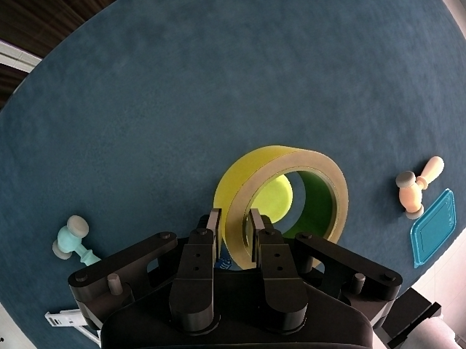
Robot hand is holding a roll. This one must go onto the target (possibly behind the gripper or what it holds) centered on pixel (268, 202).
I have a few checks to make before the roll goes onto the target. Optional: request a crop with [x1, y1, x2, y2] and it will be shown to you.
[180, 120, 380, 320]
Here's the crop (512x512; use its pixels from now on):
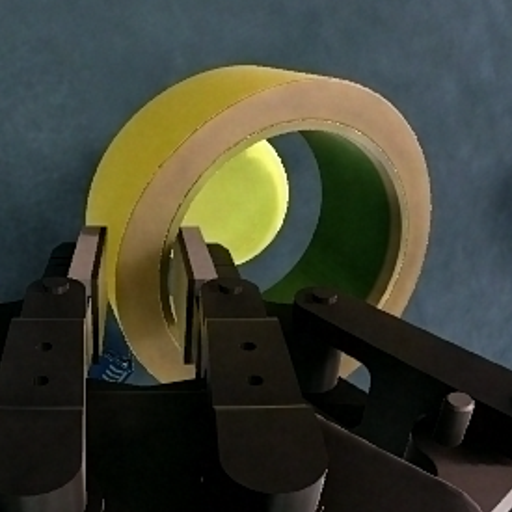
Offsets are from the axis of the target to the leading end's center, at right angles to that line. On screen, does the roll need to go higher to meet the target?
No
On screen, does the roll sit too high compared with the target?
Yes
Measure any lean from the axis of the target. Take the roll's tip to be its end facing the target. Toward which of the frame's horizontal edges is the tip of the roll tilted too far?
Toward the top edge
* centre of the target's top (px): (227, 211)
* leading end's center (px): (231, 209)
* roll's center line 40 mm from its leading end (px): (282, 249)
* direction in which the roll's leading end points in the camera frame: [-0.23, -0.18, 0.96]
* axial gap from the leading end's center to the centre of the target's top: 11.4 mm
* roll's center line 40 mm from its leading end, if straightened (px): (258, 241)
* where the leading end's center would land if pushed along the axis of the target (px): (225, 202)
